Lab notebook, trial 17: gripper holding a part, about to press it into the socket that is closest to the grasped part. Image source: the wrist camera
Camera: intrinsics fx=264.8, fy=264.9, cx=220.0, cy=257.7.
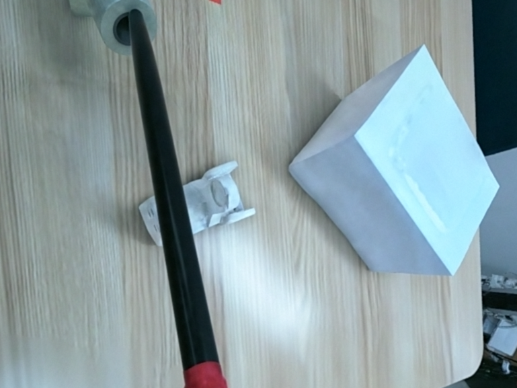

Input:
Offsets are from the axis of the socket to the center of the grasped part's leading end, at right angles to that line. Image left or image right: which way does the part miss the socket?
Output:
Image right
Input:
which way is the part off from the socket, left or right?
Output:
right
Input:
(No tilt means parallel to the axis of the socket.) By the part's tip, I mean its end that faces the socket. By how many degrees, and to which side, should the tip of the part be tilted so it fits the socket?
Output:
9° to the left
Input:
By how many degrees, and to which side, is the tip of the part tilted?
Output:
9° to the right
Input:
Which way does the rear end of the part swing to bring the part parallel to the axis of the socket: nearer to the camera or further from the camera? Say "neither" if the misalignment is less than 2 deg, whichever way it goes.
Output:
Further
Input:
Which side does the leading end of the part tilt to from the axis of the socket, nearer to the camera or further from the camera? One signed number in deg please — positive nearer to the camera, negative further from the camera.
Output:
-16
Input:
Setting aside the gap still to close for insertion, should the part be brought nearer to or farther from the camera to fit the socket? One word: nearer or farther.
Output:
farther
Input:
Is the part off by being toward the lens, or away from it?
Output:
Toward the lens, 6.4 mm.
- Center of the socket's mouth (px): (130, 29)
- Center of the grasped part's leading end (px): (135, 14)
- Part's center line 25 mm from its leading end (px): (141, 47)
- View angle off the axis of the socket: 44 deg
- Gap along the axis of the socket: 0.5 mm
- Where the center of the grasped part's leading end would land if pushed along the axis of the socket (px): (135, 13)
